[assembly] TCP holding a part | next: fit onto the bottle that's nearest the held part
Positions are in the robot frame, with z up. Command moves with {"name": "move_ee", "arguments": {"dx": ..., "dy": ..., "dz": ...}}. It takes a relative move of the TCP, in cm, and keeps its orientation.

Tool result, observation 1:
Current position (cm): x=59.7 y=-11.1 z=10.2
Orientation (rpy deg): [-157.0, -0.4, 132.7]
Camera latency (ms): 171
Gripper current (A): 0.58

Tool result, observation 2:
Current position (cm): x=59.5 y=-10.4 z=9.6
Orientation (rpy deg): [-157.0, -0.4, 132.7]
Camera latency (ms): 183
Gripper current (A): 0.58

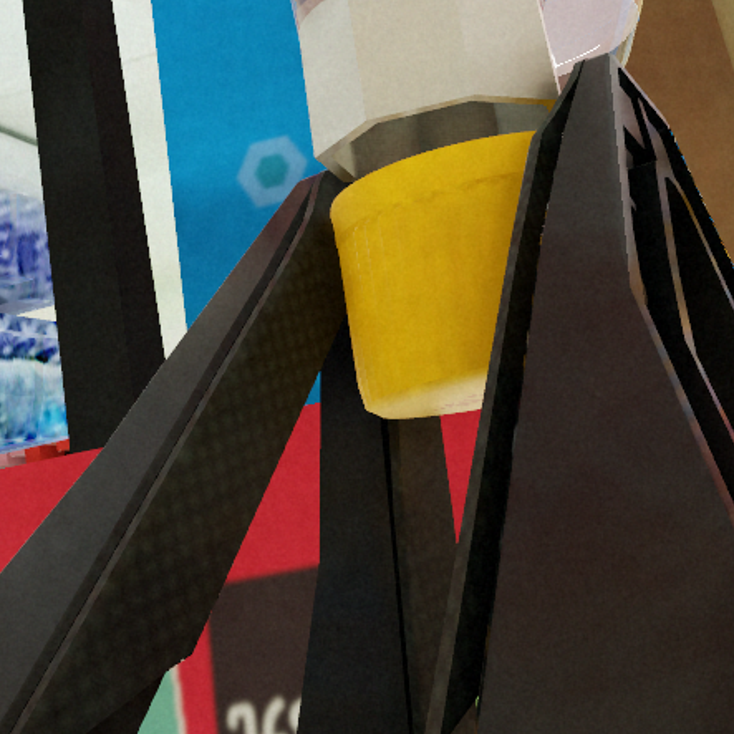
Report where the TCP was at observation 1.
x=59.7 y=-11.1 z=10.2

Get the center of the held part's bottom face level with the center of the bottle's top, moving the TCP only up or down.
{"name": "move_ee", "arguments": {"dx": 0.0, "dy": 0.0, "dz": -0.4}}

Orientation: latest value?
[-157.0, -0.4, 132.7]

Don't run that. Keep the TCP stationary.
{"name": "move_ee", "arguments": {"dx": 0.0, "dy": 0.0, "dz": 0.0}}
